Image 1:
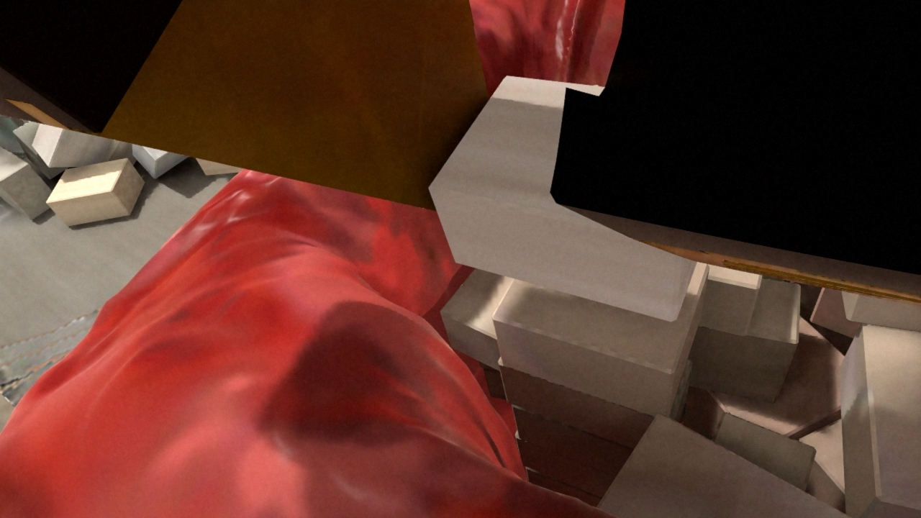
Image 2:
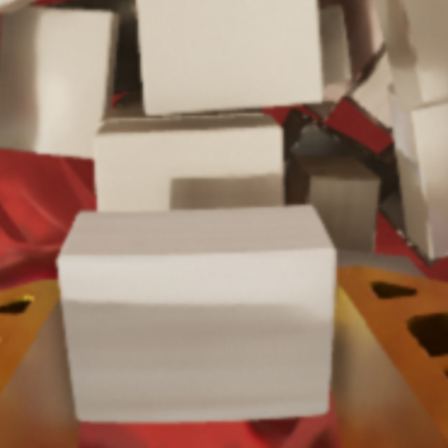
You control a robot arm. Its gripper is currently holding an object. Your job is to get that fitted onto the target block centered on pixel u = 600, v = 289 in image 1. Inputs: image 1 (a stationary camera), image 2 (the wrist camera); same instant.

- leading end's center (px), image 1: (586, 227)
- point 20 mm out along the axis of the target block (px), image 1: (599, 216)
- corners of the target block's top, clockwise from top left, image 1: (542, 223), (712, 262), (674, 374), (488, 317)
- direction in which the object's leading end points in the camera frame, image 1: [0.22, 0.62, 0.75]
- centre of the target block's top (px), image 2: (190, 201)
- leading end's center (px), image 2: (198, 288)
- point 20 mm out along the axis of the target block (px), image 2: (192, 234)
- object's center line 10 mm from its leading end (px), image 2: (199, 319)
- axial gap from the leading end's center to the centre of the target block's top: 24.7 mm
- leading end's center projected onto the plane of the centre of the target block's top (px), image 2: (195, 238)
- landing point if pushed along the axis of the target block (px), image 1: (590, 319)
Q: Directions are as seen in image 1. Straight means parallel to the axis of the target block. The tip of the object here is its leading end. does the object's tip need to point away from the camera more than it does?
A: no
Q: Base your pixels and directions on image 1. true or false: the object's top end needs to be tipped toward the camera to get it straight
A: false
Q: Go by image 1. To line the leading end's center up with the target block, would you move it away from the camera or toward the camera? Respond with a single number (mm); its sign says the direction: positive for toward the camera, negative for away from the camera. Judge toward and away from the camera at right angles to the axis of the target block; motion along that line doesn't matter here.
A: -7.3
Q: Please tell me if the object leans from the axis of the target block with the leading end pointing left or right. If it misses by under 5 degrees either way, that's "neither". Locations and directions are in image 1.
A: neither
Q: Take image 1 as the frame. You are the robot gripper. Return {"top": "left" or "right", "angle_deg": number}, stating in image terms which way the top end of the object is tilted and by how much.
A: {"top": "left", "angle_deg": 2.3}
